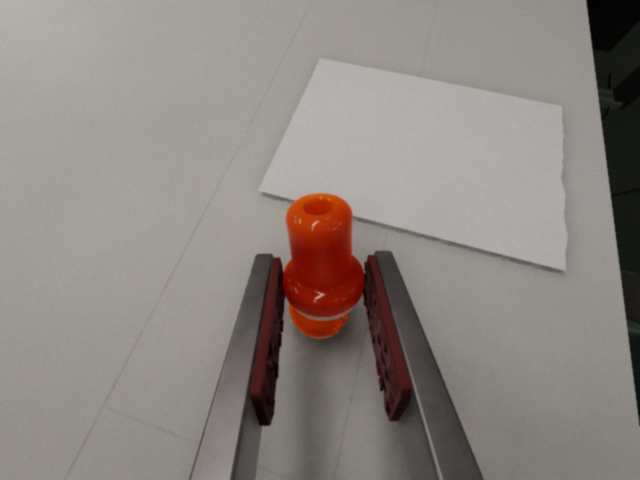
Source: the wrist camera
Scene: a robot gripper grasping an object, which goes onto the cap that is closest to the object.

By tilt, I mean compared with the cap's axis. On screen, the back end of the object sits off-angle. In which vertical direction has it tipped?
Up

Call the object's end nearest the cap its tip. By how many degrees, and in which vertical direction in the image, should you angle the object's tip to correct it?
29° up

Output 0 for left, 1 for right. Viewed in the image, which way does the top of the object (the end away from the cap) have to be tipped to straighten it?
1

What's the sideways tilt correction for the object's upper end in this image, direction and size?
Right, 3°

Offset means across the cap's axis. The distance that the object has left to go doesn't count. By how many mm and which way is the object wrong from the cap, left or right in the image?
2 mm right

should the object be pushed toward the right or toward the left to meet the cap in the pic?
toward the left
